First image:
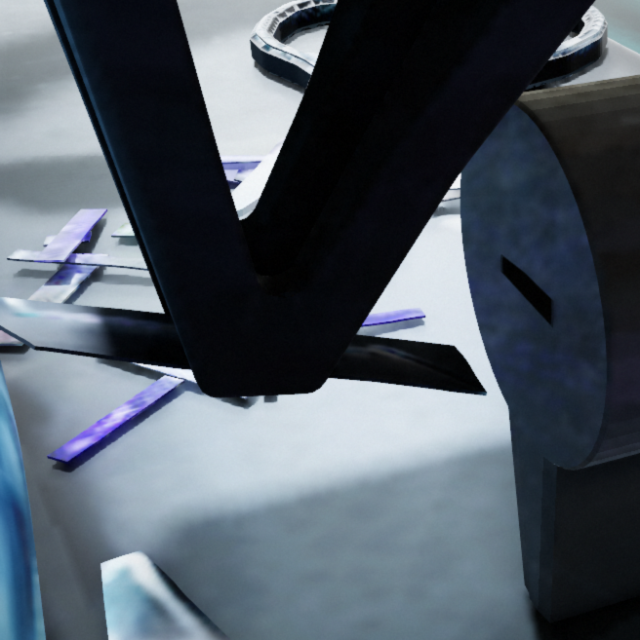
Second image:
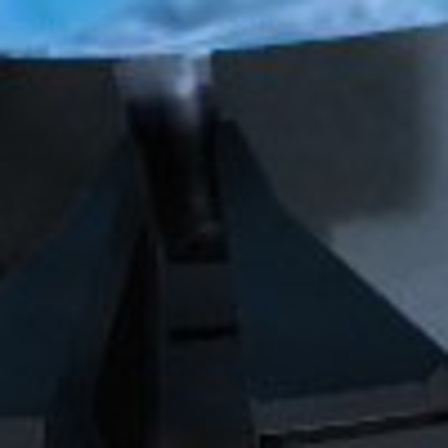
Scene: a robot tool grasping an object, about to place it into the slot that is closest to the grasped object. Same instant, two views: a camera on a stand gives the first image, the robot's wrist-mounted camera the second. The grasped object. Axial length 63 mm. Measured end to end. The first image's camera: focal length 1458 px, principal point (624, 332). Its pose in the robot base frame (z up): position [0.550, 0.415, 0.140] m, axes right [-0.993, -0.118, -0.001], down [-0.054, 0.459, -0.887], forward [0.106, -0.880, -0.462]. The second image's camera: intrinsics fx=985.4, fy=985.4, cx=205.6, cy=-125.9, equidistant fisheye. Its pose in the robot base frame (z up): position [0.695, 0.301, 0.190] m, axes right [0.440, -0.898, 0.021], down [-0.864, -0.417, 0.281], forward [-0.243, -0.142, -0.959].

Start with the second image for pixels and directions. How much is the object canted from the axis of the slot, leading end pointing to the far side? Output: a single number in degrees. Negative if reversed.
20
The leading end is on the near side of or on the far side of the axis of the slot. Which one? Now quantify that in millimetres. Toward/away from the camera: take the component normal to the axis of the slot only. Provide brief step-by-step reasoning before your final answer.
The second image: leading end at (205, 262), slot at (215, 332)
The first image: leading end at (471, 369), slot at (526, 286)
Let g be the gap along the axis, d the offset away from the second image's camera, and s the offset to the right in the second image
s ≈ 0.2 mm
In the second image it looks 13.4 mm out along the axis: 0.73 g + 0.68 d = 13.4
In the first image it looks 9.4 mm across the axis (down is positive): 0.92 d - 0.39 s = 9.4
Solving: g = 8.8 mm, d = 10.3 mm
So: 10.3 mm to the far side
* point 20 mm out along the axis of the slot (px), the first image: (383, 316)
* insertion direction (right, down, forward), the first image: [0.90, -0.21, 0.39]
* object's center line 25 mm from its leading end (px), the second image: (190, 185)
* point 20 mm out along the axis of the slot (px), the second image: (202, 249)
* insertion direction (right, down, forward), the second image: [0.12, 0.95, 0.28]
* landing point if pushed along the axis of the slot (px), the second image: (211, 296)
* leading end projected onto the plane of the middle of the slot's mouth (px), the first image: (530, 355)
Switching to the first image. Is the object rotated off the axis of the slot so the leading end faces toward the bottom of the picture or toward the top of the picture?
down
